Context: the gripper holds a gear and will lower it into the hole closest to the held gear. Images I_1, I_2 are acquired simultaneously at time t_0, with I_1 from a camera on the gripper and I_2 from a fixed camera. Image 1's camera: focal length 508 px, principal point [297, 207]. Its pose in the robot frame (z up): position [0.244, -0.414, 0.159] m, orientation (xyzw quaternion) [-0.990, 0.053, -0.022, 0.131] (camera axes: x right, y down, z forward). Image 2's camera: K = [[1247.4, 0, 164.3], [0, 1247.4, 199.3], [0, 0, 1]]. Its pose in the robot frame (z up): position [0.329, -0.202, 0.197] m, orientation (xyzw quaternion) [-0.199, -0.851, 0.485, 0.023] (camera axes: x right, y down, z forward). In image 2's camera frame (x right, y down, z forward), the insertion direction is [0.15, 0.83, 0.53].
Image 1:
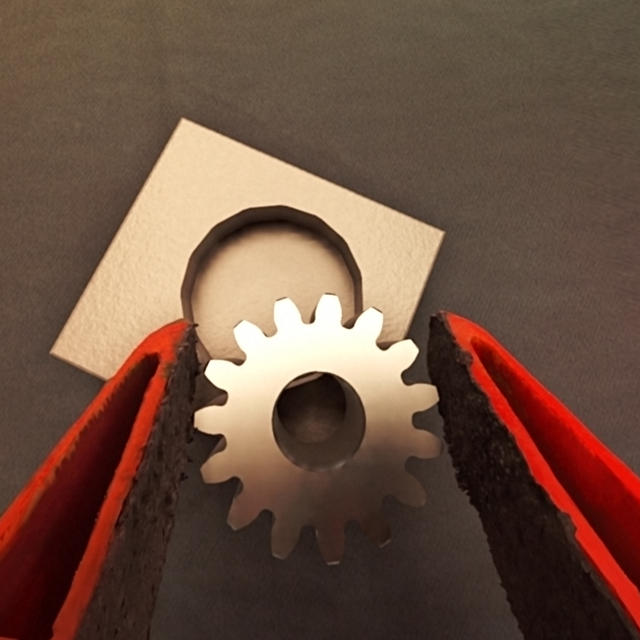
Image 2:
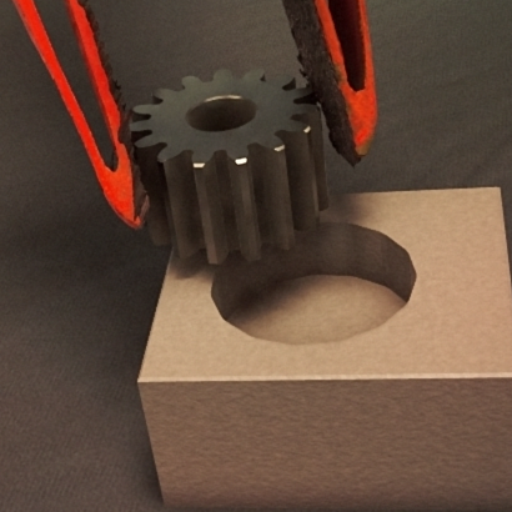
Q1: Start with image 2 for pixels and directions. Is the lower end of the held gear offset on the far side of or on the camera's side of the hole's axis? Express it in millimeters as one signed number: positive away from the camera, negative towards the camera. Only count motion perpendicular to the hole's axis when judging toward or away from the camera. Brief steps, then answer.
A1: Leading end at [235, 210], hole at [312, 279]
Gap along the axis ≈ 6.3 mm
Pushed straight in, it lands at [238, 232]
Its miss has a component of 55.3 px away from the camera
Scale that way ≈ 2.6 px/mm
Offset = 55.3 / 2.6 = 21.3 mm
Answer: 21.3

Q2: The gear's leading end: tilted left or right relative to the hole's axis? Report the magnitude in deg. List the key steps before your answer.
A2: Leading end at [235, 210]
20 mm back along its center line: [224, 134]
If it were straight, that would be at [223, 134]
The difference has a component of 0.6 px right
At about 4.57 px/mm, that's 0.6 / 4.57 = 0.1 mm
Its upper end leans asin(0.1 / 20) = 0° that way
Answer: 0°

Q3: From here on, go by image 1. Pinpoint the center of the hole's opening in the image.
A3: [272, 292]

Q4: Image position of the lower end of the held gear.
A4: [311, 404]

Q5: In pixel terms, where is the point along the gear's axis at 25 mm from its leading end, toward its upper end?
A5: [318, 419]

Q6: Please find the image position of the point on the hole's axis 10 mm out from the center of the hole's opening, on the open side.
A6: [271, 288]

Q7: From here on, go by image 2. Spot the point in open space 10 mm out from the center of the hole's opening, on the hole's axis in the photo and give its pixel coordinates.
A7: [307, 241]

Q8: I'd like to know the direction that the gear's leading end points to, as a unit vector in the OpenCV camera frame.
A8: [0.15, 0.83, 0.53]

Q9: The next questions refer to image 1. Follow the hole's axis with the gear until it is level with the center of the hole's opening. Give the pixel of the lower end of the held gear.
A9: [309, 401]
